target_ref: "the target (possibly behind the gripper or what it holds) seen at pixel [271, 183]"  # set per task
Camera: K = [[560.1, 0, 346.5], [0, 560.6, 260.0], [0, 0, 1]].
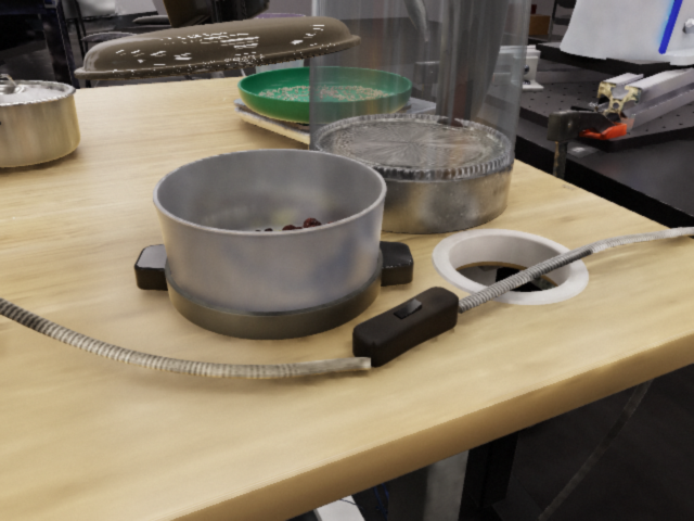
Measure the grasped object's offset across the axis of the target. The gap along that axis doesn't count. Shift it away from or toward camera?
Away
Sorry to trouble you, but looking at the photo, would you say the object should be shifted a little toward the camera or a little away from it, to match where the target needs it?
away
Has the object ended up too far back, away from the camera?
No
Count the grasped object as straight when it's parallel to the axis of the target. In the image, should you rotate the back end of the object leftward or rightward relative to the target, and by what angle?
Rightward, 5°
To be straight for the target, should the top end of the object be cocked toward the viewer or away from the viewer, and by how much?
Toward the viewer, 5°
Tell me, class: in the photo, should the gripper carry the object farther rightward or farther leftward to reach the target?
It should carry it farther rightward.
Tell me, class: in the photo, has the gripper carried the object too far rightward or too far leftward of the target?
It has carried it too far leftward.
